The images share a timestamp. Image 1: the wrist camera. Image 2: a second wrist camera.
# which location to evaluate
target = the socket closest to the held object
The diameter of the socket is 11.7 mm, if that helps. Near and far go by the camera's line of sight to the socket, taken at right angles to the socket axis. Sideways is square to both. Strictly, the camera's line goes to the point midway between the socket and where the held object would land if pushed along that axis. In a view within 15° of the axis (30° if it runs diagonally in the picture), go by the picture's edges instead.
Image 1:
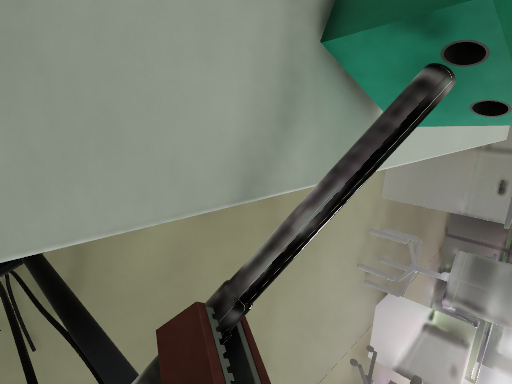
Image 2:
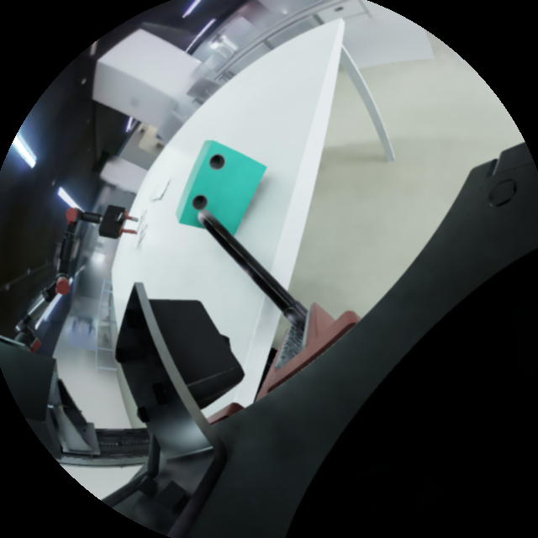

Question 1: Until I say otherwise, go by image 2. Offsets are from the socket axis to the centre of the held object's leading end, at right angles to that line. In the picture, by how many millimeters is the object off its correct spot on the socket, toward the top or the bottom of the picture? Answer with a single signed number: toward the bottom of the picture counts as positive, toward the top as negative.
+6.3 mm
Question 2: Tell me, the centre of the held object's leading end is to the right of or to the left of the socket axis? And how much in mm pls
Left, 1.7 mm
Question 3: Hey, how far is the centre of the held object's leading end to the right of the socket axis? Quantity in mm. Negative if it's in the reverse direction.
-1.7
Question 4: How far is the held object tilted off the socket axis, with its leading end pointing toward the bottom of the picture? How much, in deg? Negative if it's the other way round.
-20
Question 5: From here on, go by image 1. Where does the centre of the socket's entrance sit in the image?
(464, 54)
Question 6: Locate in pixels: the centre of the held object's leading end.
(442, 73)
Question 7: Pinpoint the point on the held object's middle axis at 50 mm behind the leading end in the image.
(333, 191)
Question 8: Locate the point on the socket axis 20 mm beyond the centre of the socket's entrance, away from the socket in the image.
(446, 109)
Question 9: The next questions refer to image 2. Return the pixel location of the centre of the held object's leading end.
(202, 214)
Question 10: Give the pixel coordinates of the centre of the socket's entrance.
(199, 202)
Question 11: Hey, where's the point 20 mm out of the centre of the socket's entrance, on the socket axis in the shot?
(206, 209)
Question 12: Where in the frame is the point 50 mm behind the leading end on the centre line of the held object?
(241, 255)
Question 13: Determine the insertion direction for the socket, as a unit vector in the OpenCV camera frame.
[-0.52, -0.55, 0.66]
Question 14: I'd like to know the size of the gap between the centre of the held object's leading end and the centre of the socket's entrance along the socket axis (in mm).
10.6 mm
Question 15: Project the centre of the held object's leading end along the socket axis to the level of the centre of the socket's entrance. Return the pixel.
(199, 210)
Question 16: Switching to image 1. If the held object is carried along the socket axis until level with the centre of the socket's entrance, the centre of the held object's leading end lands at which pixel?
(452, 43)
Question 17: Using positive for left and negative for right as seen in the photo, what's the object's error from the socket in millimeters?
+4.3 mm
